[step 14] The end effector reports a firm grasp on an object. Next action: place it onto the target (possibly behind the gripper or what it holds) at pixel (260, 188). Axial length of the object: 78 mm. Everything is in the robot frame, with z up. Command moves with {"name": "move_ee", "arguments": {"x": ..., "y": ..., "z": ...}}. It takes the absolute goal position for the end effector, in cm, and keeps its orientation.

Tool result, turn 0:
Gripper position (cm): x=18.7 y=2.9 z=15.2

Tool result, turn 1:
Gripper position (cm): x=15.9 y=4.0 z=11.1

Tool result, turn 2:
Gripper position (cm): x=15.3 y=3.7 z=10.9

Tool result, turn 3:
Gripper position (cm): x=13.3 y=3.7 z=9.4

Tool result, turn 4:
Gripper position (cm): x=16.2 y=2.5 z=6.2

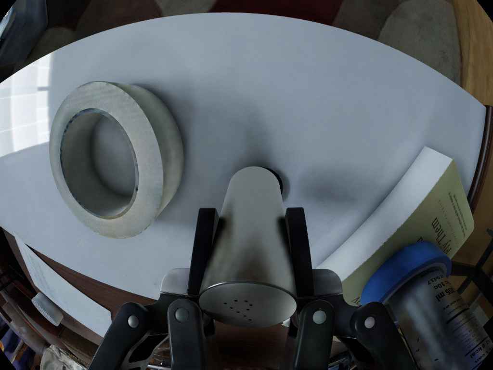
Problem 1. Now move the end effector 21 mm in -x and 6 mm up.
{"name": "move_ee", "arguments": {"x": 14.1, "y": 2.5, "z": 6.8}}
